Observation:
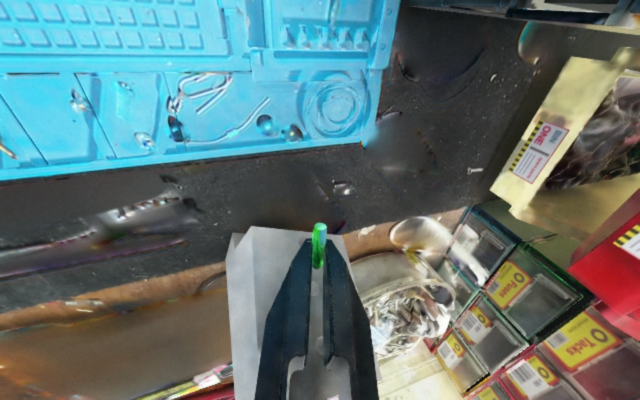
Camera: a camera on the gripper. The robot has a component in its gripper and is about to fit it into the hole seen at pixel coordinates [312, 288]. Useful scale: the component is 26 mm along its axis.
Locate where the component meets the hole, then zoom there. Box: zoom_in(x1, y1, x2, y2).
zoom_in(270, 200, 390, 320)
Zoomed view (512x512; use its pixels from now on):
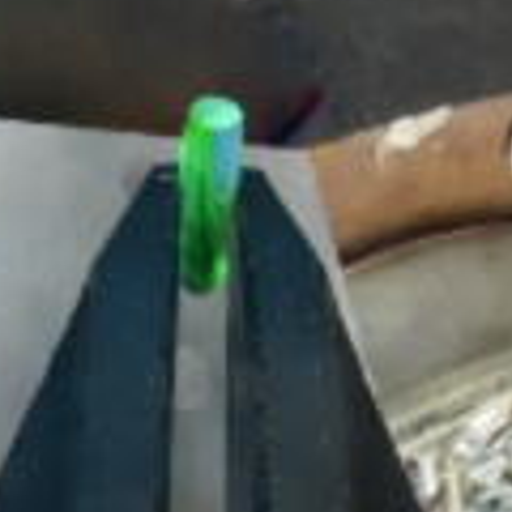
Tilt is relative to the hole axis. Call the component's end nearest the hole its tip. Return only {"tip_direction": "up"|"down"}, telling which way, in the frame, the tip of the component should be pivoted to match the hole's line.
{"tip_direction": "up"}
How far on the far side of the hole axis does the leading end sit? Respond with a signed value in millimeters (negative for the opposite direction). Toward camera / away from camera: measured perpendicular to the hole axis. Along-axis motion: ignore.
-9
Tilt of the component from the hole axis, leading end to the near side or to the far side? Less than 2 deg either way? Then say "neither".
Far side
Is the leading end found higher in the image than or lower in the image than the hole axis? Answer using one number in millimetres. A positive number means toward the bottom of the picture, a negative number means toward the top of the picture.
-9
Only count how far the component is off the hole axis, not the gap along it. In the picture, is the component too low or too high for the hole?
It's too high in the picture.
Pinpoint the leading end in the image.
(198, 282)
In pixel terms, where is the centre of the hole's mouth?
(181, 376)
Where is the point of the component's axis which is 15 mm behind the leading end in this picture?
(210, 190)
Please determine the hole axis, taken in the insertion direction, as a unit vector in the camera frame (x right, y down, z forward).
[-0.52, 0.56, 0.64]
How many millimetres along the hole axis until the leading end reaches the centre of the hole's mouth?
25 mm
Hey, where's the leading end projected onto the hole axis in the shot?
(282, 310)
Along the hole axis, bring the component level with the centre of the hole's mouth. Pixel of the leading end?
(104, 353)
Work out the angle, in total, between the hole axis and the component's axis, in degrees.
31 deg
